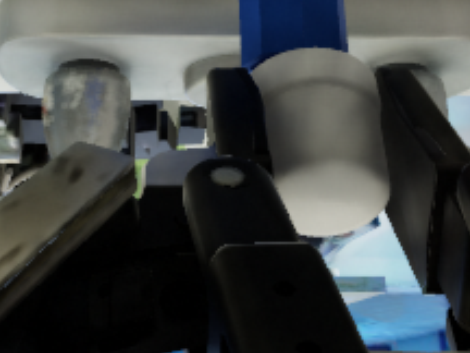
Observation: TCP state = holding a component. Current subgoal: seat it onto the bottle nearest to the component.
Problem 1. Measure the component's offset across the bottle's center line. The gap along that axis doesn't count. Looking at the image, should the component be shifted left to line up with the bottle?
Yes

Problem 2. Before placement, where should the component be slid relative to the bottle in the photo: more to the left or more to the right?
It should be slid more to the left.

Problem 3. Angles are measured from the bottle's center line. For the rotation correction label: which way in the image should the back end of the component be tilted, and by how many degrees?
Left, 4°

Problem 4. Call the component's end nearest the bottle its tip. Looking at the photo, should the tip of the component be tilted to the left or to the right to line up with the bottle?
To the right.

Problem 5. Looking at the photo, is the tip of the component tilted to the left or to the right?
To the left.

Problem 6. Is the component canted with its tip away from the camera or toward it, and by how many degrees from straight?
Tip away from the camera, 24°

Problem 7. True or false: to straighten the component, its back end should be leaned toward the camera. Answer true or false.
false
